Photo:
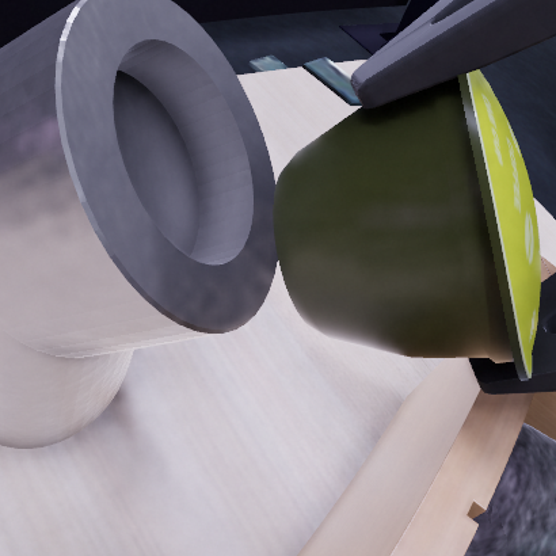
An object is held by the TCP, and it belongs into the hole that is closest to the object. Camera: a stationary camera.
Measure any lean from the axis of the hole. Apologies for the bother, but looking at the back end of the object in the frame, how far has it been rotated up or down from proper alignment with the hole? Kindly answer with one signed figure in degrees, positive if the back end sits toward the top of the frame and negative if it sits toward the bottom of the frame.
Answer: -4°

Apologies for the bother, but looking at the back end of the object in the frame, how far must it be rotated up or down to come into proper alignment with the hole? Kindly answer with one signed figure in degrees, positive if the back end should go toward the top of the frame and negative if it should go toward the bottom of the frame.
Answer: +4°

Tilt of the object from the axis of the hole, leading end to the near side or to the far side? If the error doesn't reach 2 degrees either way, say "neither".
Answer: neither

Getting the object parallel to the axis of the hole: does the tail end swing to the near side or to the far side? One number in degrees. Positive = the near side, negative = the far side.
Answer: 1

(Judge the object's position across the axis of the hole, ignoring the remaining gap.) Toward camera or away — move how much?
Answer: 4.2 mm away from the camera.

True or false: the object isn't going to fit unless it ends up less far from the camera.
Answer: False

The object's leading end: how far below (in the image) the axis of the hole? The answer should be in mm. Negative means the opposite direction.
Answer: 23.3

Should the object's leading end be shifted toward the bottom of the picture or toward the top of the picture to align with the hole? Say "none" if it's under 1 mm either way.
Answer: Up

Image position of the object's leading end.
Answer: [304, 247]

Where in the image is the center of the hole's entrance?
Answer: [192, 148]

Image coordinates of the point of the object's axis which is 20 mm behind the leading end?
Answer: [416, 225]

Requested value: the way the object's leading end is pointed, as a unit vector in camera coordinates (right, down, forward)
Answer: [-0.83, 0.20, 0.51]

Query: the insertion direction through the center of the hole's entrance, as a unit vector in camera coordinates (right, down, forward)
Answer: [-0.81, 0.26, 0.53]

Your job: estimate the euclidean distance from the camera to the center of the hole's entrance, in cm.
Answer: 12.1 cm

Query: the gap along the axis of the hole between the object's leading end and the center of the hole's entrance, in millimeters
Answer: 17.8

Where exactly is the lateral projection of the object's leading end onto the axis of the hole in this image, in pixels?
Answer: [273, 118]

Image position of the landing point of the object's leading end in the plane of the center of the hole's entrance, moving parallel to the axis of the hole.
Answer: [219, 269]

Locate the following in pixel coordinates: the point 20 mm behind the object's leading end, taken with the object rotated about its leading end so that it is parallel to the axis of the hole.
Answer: [414, 217]

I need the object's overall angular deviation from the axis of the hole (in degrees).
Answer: 4
